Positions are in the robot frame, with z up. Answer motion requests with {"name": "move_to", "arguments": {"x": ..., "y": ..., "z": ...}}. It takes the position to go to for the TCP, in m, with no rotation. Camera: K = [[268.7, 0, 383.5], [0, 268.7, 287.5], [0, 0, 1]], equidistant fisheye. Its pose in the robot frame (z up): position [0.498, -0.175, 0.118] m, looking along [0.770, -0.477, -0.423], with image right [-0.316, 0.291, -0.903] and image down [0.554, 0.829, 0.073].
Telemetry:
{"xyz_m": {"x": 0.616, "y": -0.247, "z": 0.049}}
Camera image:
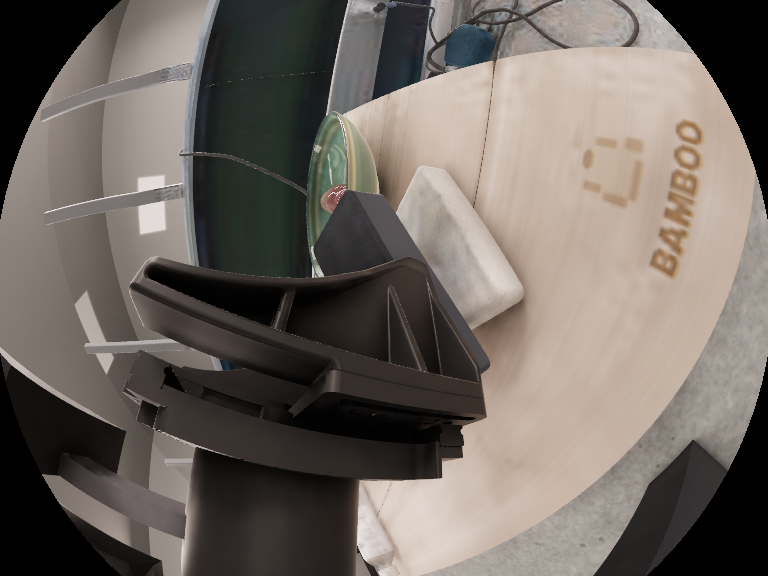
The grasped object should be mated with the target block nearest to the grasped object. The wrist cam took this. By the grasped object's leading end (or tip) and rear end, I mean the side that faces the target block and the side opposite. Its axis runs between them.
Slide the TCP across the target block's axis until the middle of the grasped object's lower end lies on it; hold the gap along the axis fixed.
{"name": "move_to", "arguments": {"x": 0.601, "y": -0.265, "z": 0.049}}
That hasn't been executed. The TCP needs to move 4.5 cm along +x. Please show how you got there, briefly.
Now at {"x": 0.616, "y": -0.247, "z": 0.049}
Move by {"x": 0.045, "y": 0.000, "z": 0.000}
x: 0.616 + 0.045 = 0.661
y: -0.247 + 0.000 = -0.247
z: 0.049 + 0.000 = 0.049
Answer: {"name": "move_to", "arguments": {"x": 0.661, "y": -0.247, "z": 0.049}}
